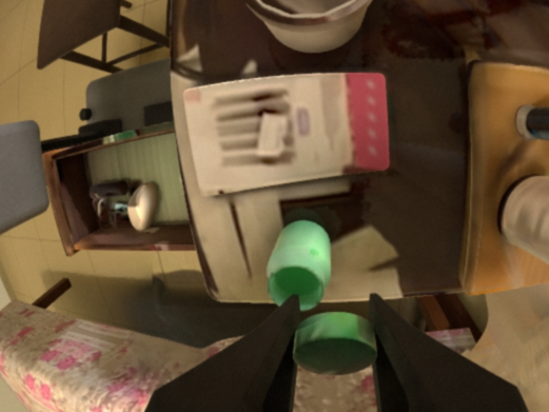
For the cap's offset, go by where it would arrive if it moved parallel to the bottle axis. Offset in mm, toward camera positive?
-5.1 mm
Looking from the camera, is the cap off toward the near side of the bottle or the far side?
Far side
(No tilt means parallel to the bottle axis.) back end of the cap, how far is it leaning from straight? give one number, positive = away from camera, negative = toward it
+14.4°
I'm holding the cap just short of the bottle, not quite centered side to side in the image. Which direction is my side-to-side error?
Rightward.
